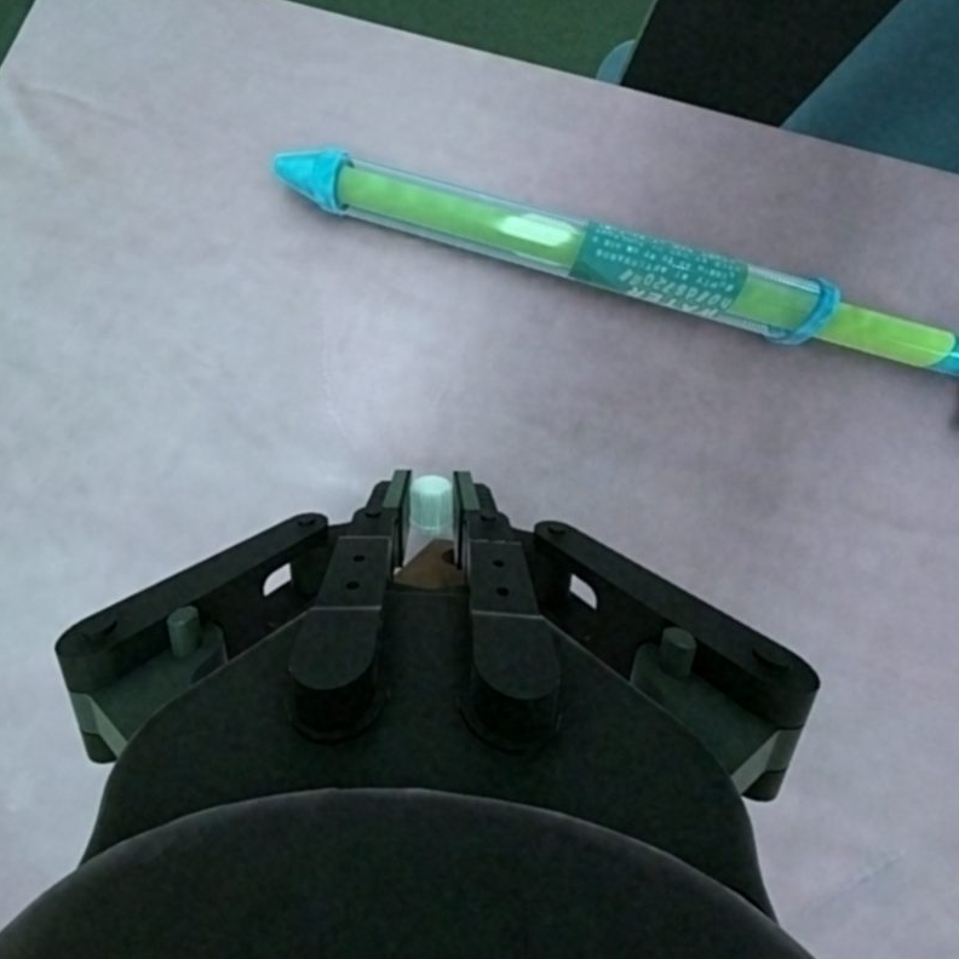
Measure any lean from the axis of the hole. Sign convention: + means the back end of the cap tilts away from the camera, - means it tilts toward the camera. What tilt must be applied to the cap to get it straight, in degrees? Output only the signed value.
+14.8
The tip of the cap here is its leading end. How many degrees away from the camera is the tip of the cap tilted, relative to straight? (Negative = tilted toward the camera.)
14.8°
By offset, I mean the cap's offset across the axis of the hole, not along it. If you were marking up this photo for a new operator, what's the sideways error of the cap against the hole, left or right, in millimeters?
Left, 12 mm
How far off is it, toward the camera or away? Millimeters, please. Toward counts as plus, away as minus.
+3 mm
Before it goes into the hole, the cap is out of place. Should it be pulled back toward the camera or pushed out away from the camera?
Pushed out
